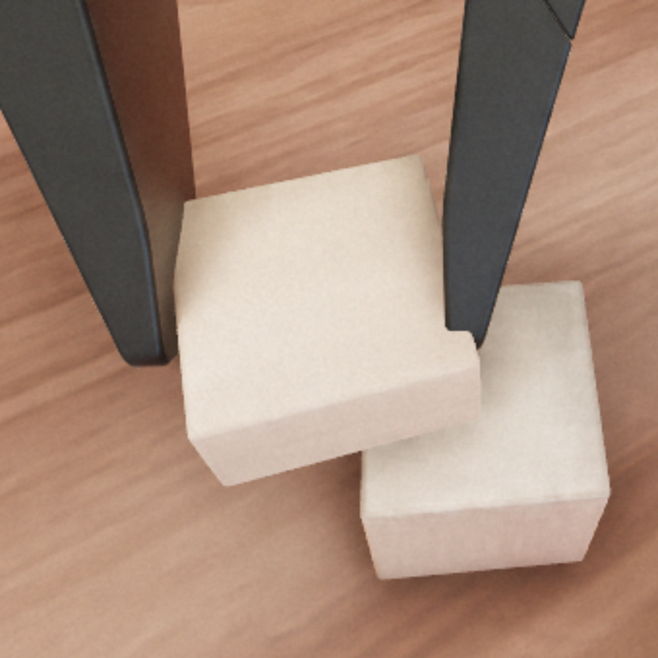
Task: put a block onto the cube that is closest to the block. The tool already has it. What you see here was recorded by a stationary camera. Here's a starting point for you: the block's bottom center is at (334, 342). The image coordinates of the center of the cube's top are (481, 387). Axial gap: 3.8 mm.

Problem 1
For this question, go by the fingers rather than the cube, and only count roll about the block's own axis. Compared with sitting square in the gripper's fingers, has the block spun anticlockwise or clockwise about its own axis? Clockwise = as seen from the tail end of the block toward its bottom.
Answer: Anticlockwise
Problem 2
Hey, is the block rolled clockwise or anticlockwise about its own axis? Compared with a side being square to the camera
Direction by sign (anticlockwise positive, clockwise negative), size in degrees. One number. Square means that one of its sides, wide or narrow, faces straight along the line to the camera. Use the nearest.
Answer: -4
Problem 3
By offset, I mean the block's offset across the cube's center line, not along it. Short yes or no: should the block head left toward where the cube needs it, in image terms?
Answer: No
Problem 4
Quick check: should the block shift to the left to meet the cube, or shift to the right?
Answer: It should shift to the right.
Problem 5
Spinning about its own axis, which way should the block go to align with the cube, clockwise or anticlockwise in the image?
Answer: It should go clockwise.
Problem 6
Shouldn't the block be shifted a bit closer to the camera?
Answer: Yes
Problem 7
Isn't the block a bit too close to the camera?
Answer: No
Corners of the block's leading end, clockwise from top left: (197, 270), (427, 220), (482, 419), (222, 490)
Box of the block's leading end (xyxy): [197, 220, 482, 490]
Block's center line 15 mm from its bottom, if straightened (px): (317, 279)
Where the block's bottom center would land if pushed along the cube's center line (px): (338, 356)
